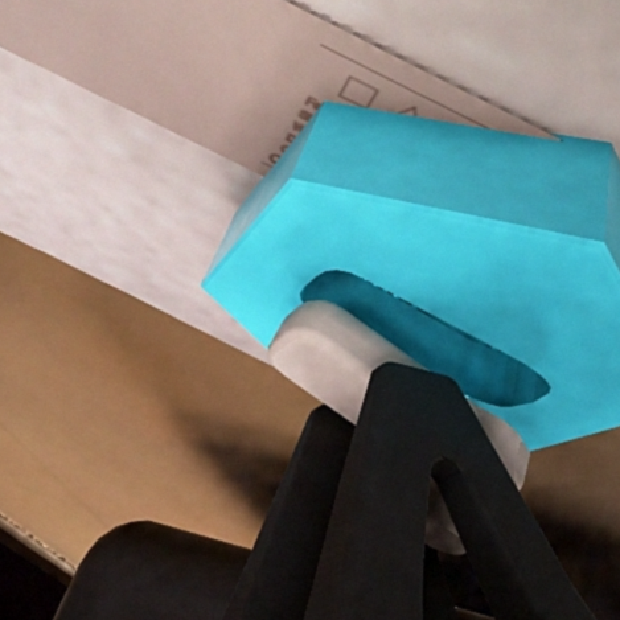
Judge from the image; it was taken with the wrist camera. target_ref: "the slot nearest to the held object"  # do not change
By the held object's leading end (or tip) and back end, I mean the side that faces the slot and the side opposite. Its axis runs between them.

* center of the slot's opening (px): [425, 343]
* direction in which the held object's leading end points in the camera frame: [0.39, -0.63, 0.68]
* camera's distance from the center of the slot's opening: 13.3 cm
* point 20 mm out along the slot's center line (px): [399, 454]

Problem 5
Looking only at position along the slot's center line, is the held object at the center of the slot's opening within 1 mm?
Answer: no
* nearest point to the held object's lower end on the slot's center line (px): [414, 388]
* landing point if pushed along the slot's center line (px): [418, 339]

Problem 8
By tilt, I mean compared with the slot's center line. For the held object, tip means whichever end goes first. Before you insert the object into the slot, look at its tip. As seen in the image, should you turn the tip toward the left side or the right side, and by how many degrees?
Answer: The left side, 6.1 degrees

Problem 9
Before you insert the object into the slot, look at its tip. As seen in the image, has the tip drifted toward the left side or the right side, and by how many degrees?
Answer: The right side, 6.1 degrees

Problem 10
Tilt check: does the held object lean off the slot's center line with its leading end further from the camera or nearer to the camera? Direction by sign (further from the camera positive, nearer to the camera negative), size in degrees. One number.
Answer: 5.7
